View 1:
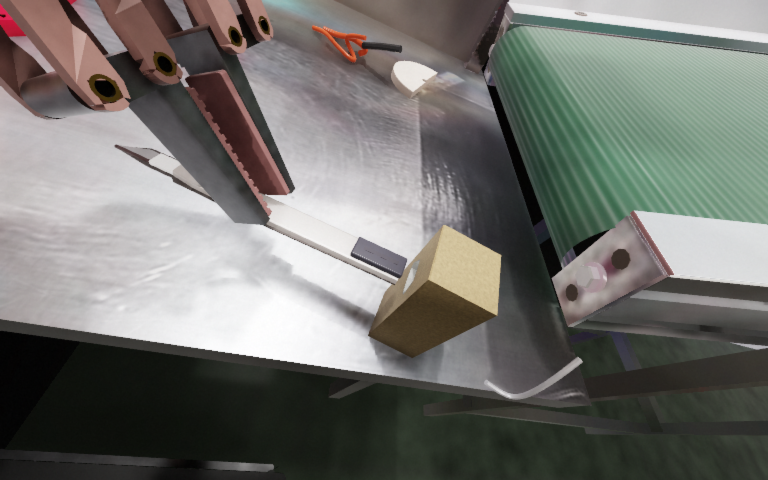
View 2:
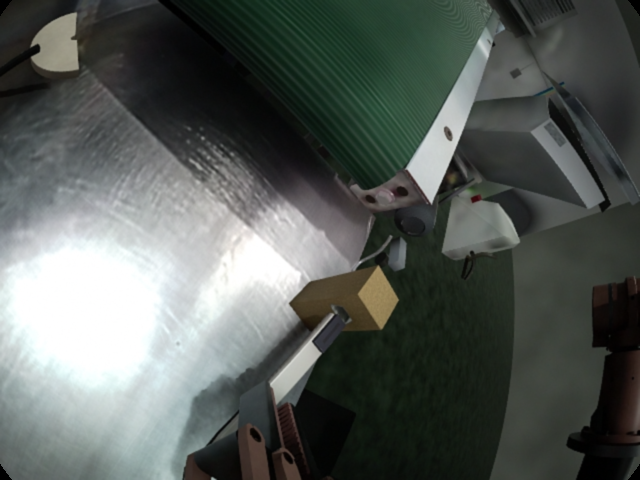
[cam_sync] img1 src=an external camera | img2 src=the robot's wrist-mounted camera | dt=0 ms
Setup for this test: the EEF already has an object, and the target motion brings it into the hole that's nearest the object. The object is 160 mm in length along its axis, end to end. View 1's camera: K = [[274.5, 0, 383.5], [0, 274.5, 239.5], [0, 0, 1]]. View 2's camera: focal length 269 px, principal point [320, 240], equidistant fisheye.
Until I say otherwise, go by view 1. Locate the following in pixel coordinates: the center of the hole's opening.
[411, 274]

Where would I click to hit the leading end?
[402, 270]

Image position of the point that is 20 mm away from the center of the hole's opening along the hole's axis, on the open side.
[377, 257]

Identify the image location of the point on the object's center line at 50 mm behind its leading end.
[315, 230]

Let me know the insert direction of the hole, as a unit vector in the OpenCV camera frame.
[0.88, 0.47, 0.07]

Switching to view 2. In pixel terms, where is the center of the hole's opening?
[341, 314]

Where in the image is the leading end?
[338, 319]

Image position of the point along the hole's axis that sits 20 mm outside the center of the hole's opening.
[327, 333]

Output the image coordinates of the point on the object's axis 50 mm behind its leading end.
[294, 370]

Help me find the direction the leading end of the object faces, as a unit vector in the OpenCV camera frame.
[0.60, -0.53, 0.61]

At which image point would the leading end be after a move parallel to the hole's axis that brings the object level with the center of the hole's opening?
[341, 314]

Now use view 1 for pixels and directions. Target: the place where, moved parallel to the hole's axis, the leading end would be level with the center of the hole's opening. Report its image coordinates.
[411, 275]

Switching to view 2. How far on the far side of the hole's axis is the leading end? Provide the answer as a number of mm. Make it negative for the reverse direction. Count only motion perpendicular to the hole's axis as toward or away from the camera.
0

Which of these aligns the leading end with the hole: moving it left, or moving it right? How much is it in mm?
0 mm

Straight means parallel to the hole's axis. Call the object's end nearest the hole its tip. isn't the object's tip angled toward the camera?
yes

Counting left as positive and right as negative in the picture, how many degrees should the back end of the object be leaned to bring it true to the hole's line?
-2°

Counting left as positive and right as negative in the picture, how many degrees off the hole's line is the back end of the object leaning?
2°

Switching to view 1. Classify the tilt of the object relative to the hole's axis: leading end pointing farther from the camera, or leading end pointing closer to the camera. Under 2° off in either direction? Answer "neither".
closer
